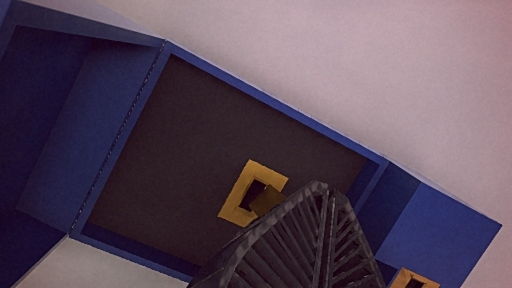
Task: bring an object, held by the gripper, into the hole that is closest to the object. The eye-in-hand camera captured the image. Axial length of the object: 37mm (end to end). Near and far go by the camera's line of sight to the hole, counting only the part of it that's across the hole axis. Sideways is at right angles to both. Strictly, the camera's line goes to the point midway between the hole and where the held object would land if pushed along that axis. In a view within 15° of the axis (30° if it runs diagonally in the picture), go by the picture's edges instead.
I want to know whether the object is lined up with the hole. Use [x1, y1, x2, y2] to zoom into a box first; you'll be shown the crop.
[190, 130, 290, 230]
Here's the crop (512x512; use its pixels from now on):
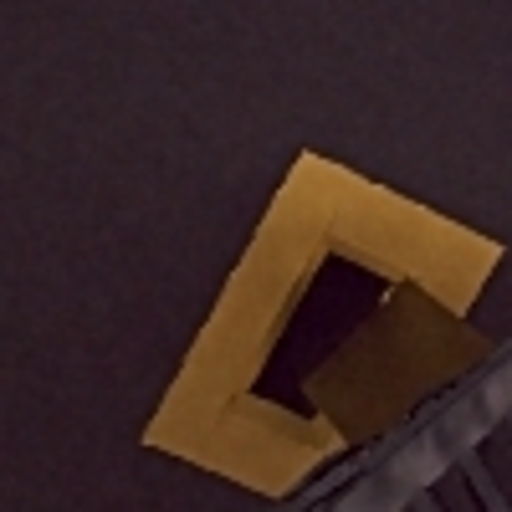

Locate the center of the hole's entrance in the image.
(323, 344)

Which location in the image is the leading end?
(373, 351)

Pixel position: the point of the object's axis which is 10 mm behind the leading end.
(411, 387)

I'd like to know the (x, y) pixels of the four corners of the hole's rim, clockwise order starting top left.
(326, 241), (413, 283), (320, 444), (232, 405)

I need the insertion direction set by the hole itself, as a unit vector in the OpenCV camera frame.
[-0.17, -0.27, 0.95]

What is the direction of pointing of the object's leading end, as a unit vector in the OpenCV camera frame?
[-0.25, -0.13, 0.96]

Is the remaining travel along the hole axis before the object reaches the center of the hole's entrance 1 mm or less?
no

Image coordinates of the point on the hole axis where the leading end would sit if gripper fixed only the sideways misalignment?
(334, 369)

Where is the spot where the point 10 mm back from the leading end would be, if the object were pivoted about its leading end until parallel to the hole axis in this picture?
(399, 407)

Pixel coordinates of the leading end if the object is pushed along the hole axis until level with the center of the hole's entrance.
(361, 326)

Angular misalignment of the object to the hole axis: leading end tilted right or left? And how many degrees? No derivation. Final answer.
left, 7°

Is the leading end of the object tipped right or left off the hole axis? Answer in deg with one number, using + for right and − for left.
-7

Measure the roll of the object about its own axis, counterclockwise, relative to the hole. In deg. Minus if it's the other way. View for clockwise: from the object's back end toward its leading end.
-19

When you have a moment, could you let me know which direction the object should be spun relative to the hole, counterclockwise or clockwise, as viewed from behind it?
Counterclockwise

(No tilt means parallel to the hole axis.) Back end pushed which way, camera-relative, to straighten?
Away from the camera.
